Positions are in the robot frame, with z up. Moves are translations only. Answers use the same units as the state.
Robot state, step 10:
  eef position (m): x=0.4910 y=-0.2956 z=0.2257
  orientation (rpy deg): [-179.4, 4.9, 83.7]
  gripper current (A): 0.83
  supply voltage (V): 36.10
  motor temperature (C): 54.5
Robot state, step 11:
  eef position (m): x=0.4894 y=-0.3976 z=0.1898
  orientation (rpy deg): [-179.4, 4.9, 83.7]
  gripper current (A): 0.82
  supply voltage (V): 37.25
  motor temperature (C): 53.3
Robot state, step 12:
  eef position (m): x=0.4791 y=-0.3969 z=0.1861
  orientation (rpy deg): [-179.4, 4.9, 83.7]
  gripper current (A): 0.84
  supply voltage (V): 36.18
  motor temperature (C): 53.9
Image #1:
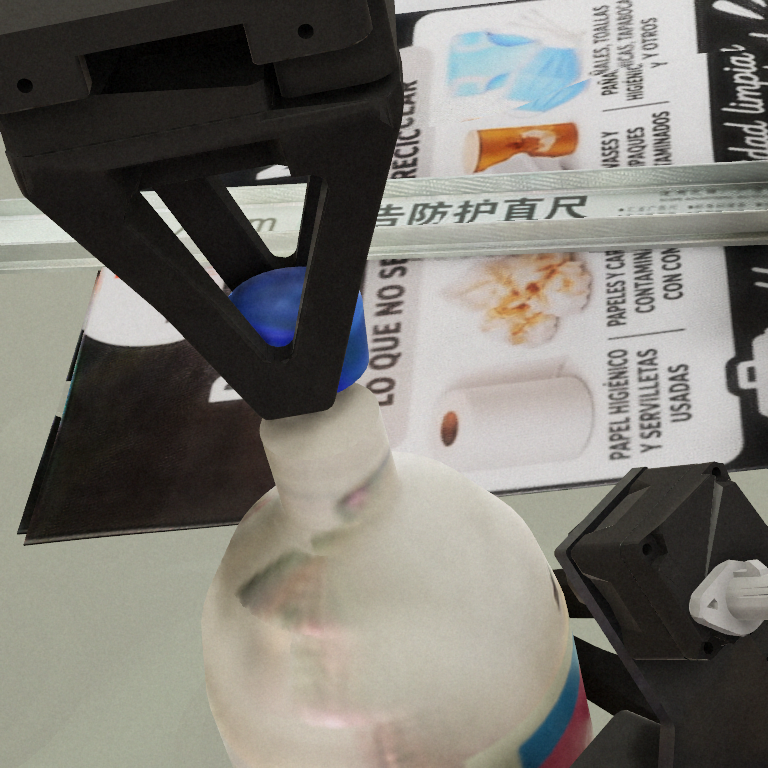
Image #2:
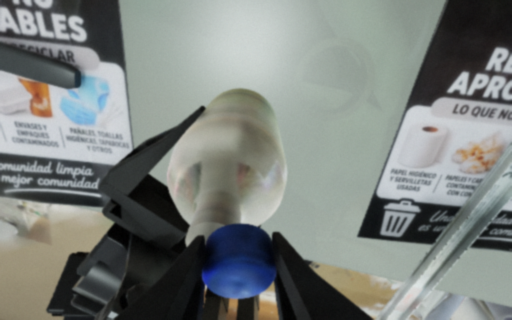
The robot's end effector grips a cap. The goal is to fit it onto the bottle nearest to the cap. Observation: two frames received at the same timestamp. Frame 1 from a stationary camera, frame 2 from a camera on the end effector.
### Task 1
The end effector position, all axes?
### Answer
x=0.4791 y=-0.3969 z=0.1861
